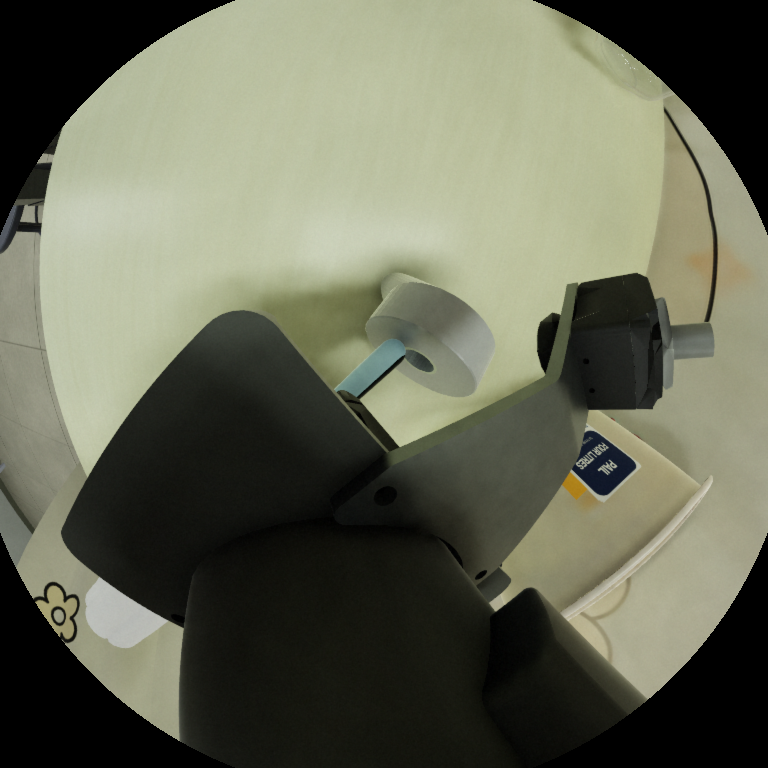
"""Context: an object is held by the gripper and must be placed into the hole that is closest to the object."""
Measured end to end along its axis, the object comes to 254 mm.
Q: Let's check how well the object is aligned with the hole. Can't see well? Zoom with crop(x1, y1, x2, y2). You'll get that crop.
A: crop(290, 270, 450, 430)
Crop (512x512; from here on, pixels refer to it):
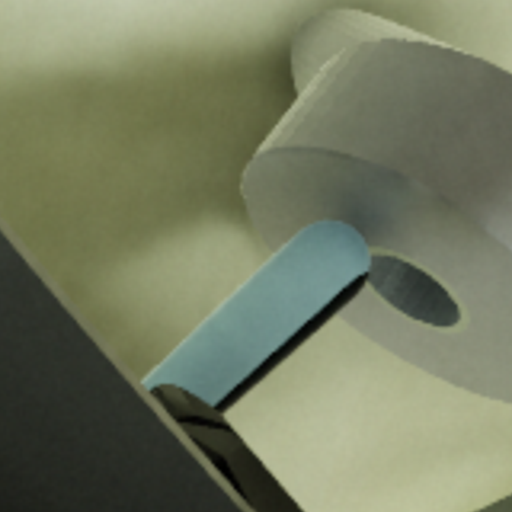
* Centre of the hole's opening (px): (410, 291)
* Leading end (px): (356, 236)
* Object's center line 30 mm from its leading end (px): (215, 361)
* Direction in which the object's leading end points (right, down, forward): [0.71, -0.65, 0.27]
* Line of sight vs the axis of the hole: 68°
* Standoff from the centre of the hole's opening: 1.1 mm
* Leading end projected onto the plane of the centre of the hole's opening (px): (360, 231)
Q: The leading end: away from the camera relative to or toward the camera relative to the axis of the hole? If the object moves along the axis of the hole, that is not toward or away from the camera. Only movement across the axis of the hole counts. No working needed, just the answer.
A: Toward
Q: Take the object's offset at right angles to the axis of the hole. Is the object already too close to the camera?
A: Yes
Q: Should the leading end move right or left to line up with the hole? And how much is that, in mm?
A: Right, 12.1 mm
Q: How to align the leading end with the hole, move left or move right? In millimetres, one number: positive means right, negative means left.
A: 12.1
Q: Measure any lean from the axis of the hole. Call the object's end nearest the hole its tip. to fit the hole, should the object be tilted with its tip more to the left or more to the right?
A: left
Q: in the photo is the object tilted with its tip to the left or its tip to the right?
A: right
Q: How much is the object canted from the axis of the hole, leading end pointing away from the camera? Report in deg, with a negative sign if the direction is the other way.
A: 2
